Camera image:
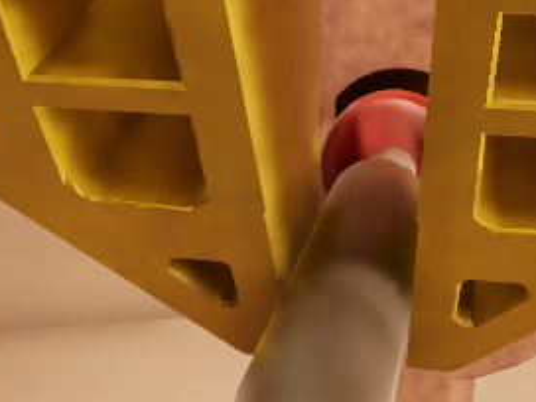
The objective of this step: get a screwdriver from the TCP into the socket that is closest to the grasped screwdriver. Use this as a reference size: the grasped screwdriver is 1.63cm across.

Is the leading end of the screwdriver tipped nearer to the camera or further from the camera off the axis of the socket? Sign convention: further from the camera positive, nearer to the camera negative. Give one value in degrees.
4

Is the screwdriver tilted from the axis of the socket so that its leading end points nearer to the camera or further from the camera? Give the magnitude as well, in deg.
4 degrees further

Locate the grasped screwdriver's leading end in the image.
[395, 156]

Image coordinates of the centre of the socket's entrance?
[400, 147]

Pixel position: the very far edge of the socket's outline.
[380, 221]

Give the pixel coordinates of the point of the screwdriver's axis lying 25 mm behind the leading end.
[375, 219]

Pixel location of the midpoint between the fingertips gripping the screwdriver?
[359, 332]

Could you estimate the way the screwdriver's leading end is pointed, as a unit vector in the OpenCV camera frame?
[0.13, -0.27, 0.95]

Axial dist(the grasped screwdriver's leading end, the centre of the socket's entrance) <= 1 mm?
No

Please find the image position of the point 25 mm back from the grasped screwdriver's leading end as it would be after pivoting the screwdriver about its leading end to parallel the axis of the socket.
[373, 234]

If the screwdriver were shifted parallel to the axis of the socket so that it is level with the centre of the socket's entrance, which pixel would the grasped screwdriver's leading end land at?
[398, 144]

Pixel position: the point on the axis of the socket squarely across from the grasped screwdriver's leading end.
[397, 159]
